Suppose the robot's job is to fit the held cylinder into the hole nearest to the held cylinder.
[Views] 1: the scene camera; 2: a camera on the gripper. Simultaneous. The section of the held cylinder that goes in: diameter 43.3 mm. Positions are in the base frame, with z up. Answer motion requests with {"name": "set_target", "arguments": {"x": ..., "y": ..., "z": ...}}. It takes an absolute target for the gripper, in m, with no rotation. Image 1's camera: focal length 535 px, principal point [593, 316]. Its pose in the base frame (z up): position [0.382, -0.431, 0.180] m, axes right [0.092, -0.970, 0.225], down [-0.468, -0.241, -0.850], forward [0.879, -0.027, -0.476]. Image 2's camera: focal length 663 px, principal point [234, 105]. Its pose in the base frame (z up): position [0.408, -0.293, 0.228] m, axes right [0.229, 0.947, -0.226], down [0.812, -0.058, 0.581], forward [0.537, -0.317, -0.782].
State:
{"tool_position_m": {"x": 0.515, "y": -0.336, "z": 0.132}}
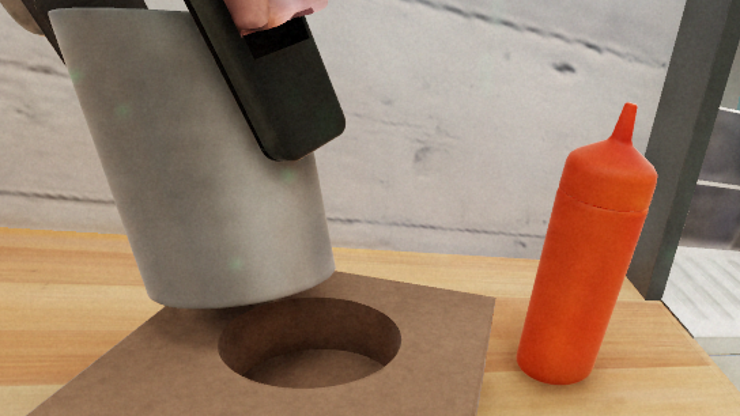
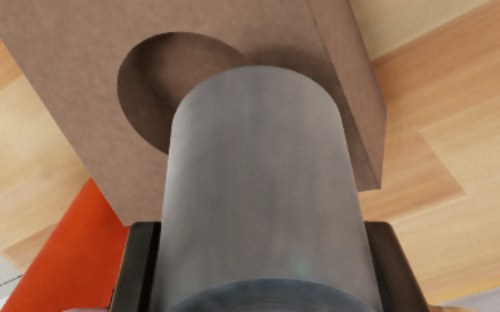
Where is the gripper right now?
{"x": 0.515, "y": -0.336, "z": 0.132}

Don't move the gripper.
{"name": "set_target", "arguments": {"x": 0.515, "y": -0.336, "z": 0.132}}
